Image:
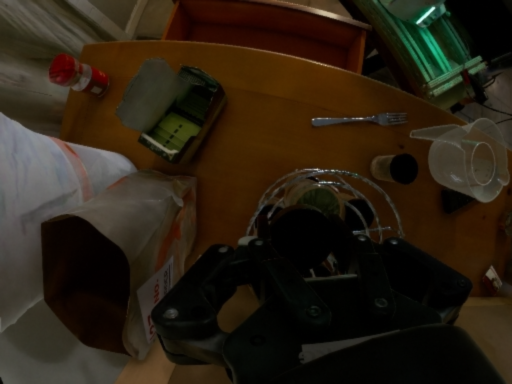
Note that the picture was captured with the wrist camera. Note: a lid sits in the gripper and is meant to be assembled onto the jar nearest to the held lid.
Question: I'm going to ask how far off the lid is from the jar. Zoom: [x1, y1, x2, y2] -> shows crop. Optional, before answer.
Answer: [240, 160, 400, 320]
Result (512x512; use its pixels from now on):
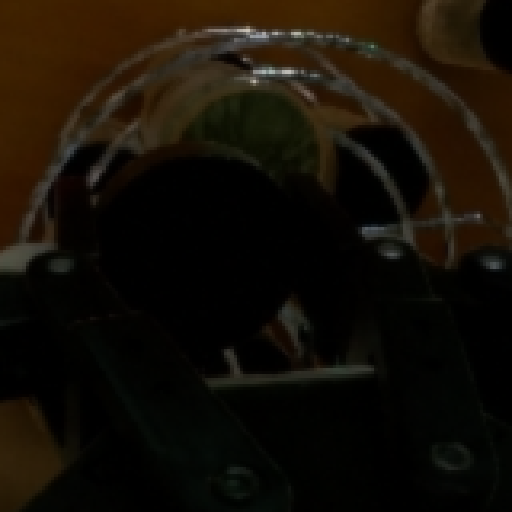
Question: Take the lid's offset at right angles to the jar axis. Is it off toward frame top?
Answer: No
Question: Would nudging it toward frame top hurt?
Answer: No
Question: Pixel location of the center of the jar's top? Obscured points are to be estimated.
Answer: (245, 165)
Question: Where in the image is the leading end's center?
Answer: (189, 240)
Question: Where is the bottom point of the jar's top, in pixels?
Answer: (242, 239)
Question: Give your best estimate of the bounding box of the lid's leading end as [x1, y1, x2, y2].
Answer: [86, 140, 288, 331]
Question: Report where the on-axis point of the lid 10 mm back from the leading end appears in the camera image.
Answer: (197, 257)
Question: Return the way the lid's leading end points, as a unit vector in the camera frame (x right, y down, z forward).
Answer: [0.00, -0.19, 0.98]
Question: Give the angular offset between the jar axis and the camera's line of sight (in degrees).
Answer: 15.8
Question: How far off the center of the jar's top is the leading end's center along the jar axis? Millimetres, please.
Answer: Unclear from this far: roughly 13 to 33 mm. A closer look would settle it.
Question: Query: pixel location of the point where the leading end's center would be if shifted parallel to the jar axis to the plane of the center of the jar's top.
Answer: (179, 216)
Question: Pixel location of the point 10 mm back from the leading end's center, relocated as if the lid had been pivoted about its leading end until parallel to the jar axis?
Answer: (194, 254)
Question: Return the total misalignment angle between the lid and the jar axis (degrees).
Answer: 5.5
